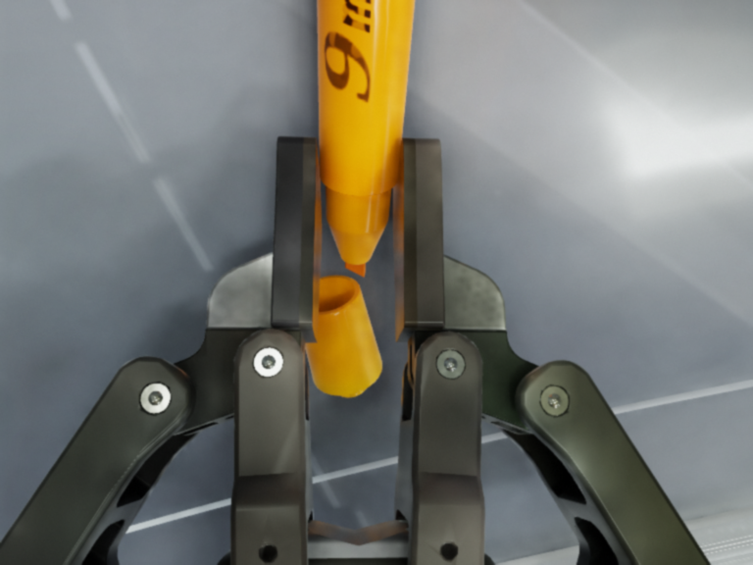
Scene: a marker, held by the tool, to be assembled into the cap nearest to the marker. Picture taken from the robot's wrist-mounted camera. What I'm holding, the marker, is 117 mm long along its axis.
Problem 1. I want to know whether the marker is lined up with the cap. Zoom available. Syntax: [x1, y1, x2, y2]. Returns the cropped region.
[290, 150, 490, 350]
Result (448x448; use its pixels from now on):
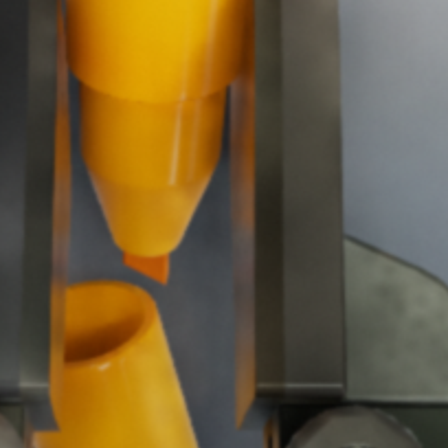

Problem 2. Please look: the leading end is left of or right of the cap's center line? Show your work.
Leading end at (150, 277), cap at (82, 322)
Gap along the axis ≈ 2.4 mm
Pushed straight in, it lands at (154, 295)
Its miss has a component of 77.0 px right
Scale that way ≈ 9.42 px/mm
Offset = 77.0 / 9.42 = 8.2 mm
Answer: right

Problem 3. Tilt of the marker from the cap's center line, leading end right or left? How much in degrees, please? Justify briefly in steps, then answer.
Leading end at (150, 277)
20 mm back along its center line: (157, 114)
If it were straight, that would be at (111, 110)
The difference has a component of 42.7 px right
At about 10.21 px/mm, that's 42.7 / 10.21 = 4.2 mm
Its back end leans asin(4.2 / 20) = 12° that way, so its leading end points left
Answer: 12 degrees left

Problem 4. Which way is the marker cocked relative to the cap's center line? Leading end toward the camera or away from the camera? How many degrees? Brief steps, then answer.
If it were straight, the marker would be seen about 57° from end-on
It's seen about 52° from end-on
Its back end leans 57 - 52 = 5° toward the camera, so its leading end points away from the camera
Answer: 5 degrees away

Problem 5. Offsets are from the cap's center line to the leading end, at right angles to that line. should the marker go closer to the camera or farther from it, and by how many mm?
closer to the camera, 1.6 mm

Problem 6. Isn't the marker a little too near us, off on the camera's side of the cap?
No
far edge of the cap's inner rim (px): (75, 288)
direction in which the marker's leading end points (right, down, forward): [-0.05, 0.78, 0.62]
